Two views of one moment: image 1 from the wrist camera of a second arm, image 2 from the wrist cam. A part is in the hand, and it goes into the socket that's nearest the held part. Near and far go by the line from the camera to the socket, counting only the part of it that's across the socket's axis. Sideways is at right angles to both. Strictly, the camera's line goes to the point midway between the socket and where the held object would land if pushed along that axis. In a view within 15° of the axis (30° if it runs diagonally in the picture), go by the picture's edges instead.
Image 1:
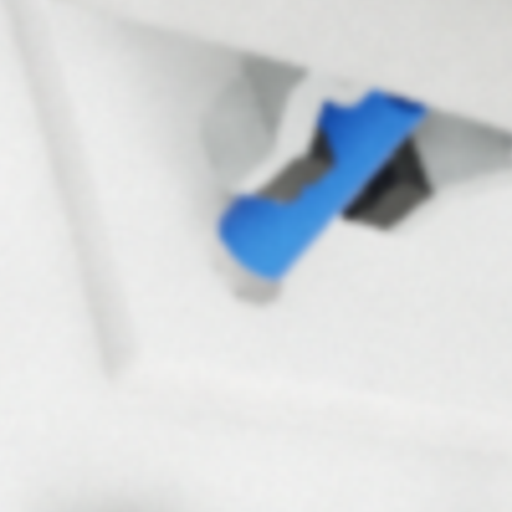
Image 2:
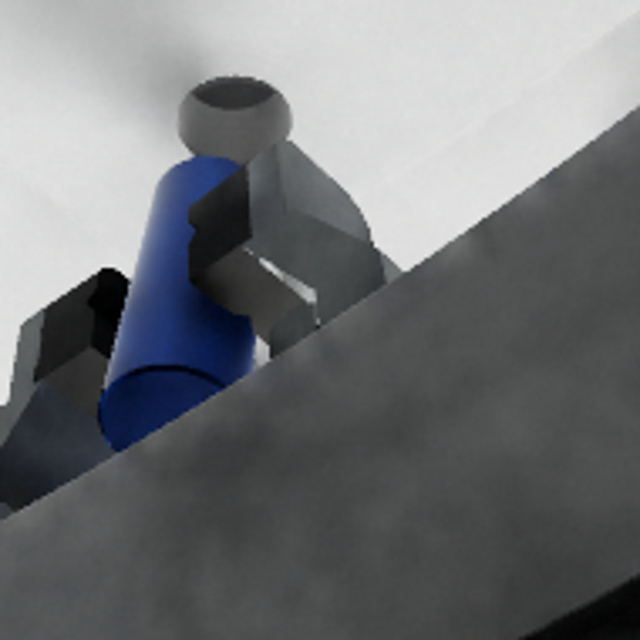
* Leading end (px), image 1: (251, 247)
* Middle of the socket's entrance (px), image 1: (247, 265)
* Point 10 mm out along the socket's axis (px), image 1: (274, 242)
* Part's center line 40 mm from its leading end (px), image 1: (366, 110)
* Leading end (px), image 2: (210, 204)
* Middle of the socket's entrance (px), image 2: (234, 122)
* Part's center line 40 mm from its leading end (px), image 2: (180, 376)
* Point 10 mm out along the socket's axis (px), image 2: (235, 166)
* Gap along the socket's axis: 10.8 mm
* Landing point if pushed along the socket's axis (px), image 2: (210, 155)
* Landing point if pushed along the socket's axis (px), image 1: (222, 272)
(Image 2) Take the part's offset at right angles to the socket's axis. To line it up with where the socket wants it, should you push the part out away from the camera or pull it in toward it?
Pull in
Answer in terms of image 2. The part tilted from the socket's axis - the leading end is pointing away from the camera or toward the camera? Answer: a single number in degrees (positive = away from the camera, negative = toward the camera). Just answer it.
13
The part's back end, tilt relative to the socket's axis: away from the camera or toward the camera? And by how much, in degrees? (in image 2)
Toward, 13°
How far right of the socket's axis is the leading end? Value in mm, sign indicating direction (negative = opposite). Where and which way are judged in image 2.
-3.5
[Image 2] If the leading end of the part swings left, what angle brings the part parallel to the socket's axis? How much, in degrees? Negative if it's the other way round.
5
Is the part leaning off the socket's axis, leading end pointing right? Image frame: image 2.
Yes
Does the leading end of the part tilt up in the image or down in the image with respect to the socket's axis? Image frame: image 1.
Down
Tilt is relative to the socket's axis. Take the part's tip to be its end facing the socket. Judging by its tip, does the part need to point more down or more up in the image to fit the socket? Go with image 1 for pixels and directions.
up
